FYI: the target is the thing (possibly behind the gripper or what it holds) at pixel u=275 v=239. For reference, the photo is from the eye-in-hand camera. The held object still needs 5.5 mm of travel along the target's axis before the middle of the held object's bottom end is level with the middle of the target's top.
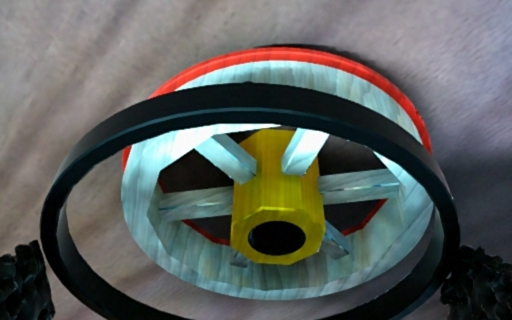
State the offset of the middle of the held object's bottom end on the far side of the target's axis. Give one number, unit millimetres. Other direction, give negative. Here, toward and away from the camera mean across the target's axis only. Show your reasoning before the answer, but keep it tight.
Leading end at [250, 241], target at [275, 239]
Gap along the axis ≈ 5.5 mm
Pushed straight on, it lands at [251, 218]
Its miss has a component of 20.3 px to the near side
Scale that way ≈ 3.07 px/mm
Offset = 20.3 / 3.07 = 6.6 mm
Answer: -6.6

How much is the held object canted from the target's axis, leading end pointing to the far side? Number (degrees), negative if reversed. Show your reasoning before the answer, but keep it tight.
If it were straight, the held object would be seen about 54° from end-on
It's seen about 54° from end-on
Its back end leans 54 - 54 = 0°
Answer: 0

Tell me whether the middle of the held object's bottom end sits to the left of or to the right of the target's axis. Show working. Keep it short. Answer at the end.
Leading end at [250, 241], target at [275, 239]
Gap along the axis ≈ 5.5 mm
Pushed straight on, it lands at [251, 218]
Its miss has a component of 24.5 px left
Scale that way ≈ 4.97 px/mm
Offset = 24.5 / 4.97 = 4.9 mm
Answer: left

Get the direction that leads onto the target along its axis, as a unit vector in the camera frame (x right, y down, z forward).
[0.01, -0.69, 0.72]

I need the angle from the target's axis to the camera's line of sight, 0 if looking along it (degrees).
54°

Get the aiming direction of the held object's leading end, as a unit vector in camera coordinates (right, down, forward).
[0.01, -0.70, 0.72]
